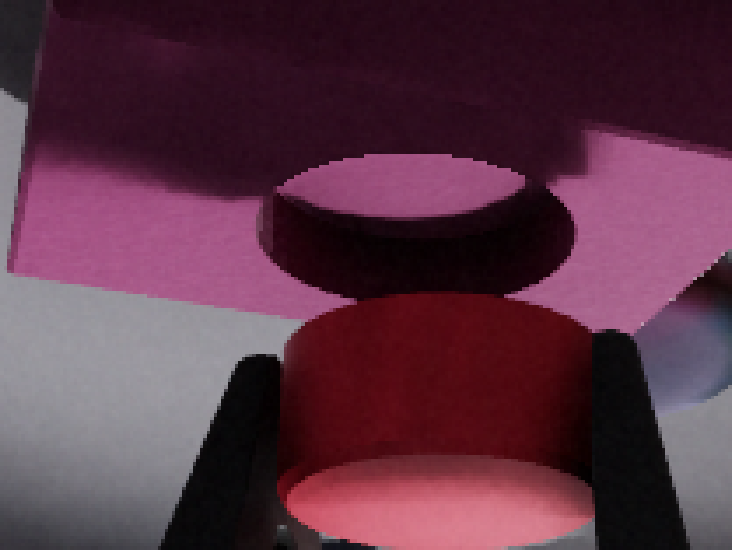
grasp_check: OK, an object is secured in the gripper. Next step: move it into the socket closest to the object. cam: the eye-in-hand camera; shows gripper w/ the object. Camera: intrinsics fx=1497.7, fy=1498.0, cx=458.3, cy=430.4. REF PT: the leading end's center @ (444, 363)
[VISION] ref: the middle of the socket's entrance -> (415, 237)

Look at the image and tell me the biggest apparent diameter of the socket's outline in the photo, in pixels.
321
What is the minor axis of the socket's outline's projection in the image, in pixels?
153
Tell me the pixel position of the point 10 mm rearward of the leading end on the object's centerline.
(443, 465)
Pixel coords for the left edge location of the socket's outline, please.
(254, 234)
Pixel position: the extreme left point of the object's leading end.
(282, 361)
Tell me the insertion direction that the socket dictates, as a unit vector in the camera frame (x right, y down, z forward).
[0.01, -0.93, 0.36]
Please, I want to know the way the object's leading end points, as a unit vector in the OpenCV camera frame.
[0.00, -0.93, 0.36]
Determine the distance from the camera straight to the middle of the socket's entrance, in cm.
15.1 cm
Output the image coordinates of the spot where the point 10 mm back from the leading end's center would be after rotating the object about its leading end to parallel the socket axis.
(442, 465)
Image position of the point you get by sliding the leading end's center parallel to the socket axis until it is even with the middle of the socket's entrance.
(447, 212)
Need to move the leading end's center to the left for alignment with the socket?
yes
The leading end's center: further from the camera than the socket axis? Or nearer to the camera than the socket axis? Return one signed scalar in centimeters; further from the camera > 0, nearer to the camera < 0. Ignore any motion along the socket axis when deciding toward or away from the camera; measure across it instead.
-0.53
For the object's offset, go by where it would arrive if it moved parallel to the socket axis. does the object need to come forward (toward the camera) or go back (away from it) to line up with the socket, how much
back, 5.3 mm
